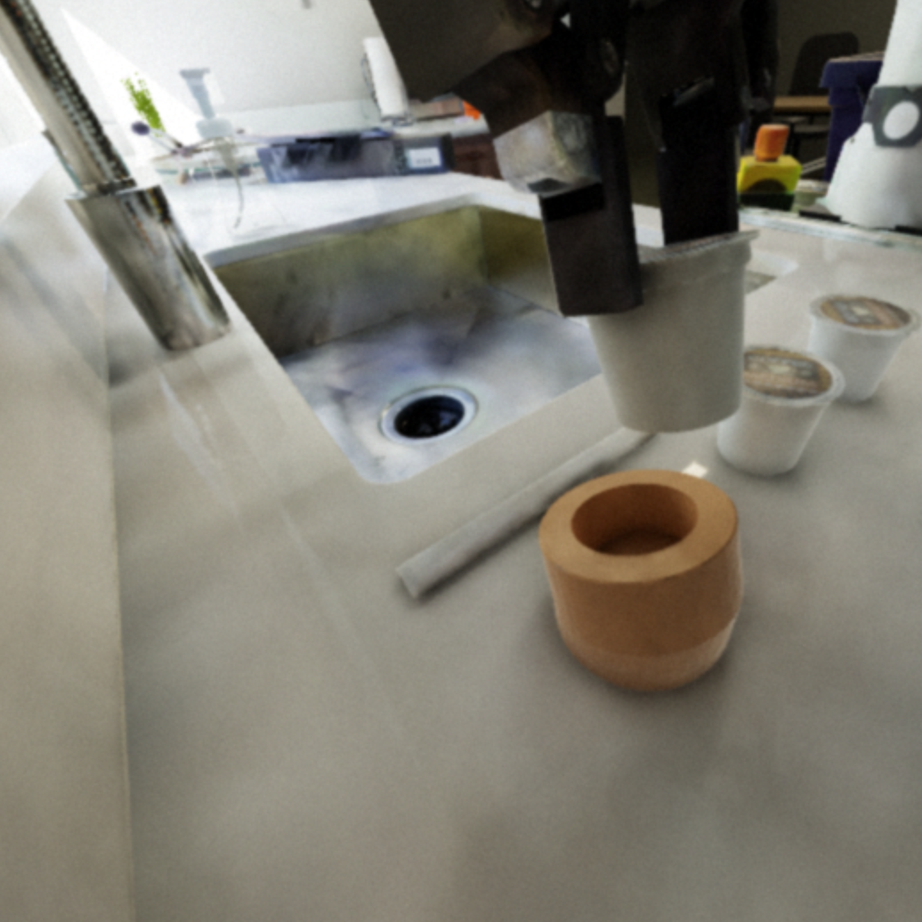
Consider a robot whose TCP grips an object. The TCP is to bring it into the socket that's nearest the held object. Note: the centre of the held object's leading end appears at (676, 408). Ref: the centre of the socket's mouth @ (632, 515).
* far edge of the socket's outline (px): (631, 484)
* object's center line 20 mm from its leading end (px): (667, 343)
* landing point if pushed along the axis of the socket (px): (688, 507)
